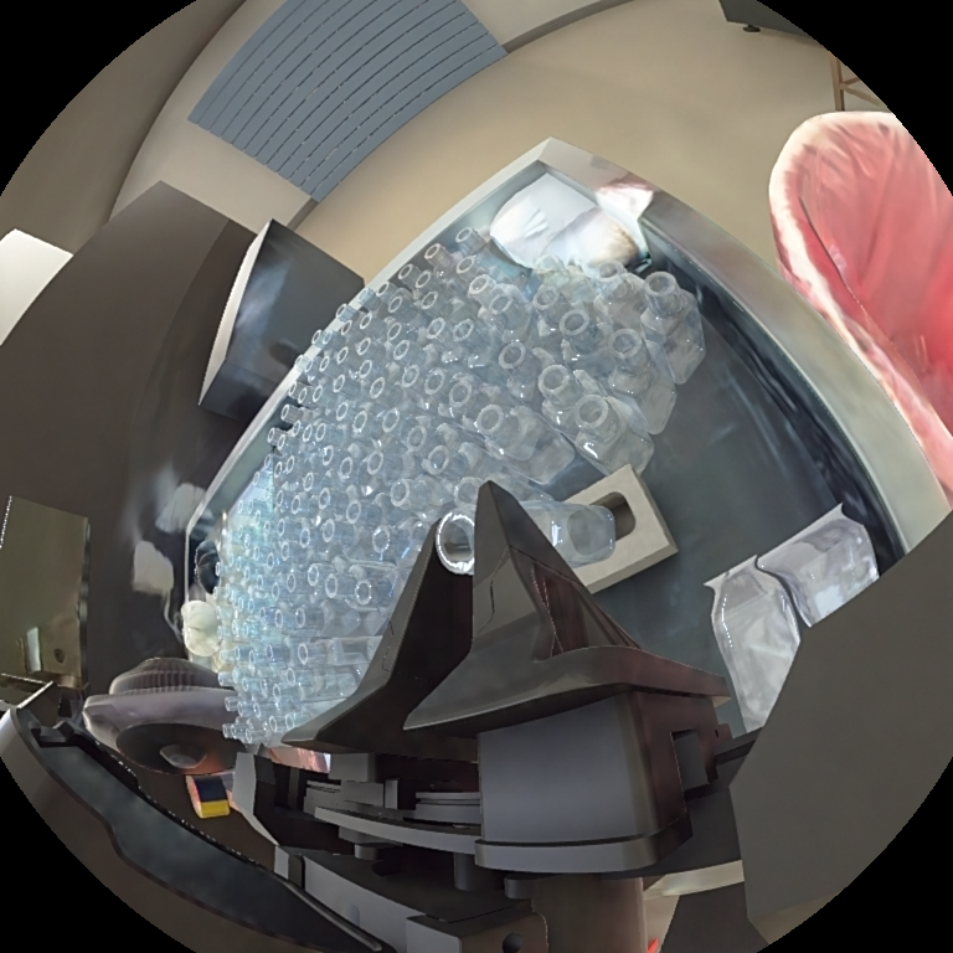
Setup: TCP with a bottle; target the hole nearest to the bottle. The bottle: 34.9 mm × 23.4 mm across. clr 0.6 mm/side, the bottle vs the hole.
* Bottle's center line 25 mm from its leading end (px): (554,536)
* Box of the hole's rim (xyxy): [566, 492, 636, 555]
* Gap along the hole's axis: 30 mm
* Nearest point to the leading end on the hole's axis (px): (580,514)
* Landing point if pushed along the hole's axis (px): (599,540)

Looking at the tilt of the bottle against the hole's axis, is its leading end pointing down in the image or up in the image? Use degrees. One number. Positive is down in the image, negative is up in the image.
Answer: -9

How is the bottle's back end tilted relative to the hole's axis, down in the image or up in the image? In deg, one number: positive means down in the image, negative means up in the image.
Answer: 9

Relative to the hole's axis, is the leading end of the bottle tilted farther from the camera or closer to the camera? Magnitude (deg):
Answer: 0°

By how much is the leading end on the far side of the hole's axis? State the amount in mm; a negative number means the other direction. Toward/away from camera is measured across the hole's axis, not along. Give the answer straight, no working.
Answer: -3

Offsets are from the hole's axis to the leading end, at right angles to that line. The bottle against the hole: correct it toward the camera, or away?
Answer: away

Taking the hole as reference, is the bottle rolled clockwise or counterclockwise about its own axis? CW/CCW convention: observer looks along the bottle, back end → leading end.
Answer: Clockwise

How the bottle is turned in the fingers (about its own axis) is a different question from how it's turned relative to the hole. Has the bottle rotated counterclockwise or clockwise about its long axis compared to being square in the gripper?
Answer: Clockwise
